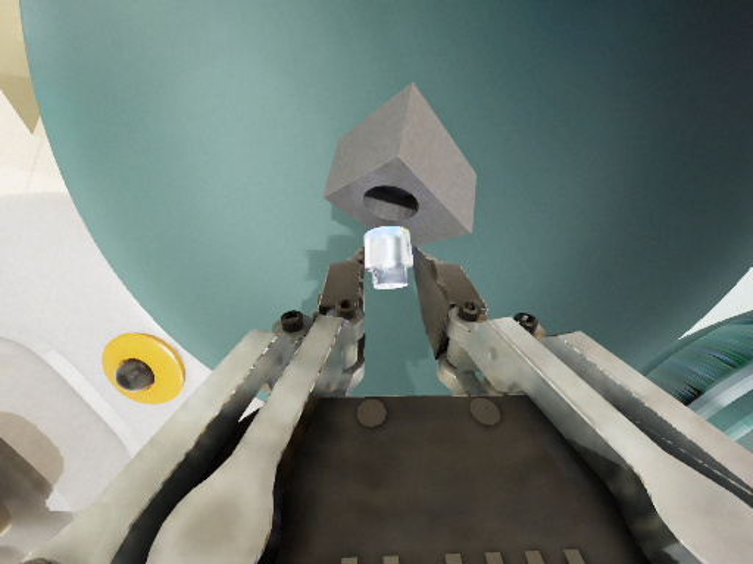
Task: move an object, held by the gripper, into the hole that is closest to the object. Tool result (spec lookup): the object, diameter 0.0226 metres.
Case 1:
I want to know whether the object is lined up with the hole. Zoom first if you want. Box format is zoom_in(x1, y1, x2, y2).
zoom_in(300, 180, 450, 330)
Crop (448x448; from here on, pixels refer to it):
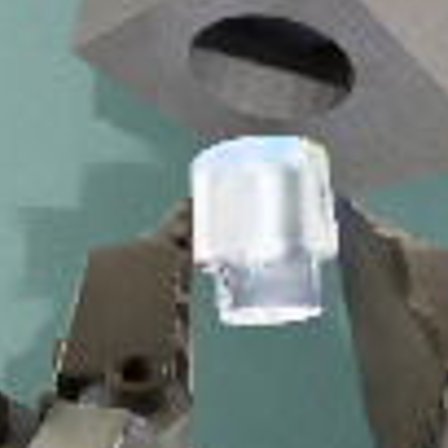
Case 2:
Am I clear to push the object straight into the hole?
Not yet. Tilt the object's tail end 15° left and 6° closer to the camera, pivoting on its leading end. Shift the object 3.1 mm closer to the camera. Then slide it straight in.
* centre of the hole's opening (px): [269, 72]
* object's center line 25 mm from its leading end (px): [270, 308]
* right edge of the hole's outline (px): [353, 88]
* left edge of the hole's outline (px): [186, 56]
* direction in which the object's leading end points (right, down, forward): [-0.07, -0.98, 0.19]
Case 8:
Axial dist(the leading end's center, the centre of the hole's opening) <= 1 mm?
no
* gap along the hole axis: 14.2 mm
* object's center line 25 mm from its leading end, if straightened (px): [230, 301]
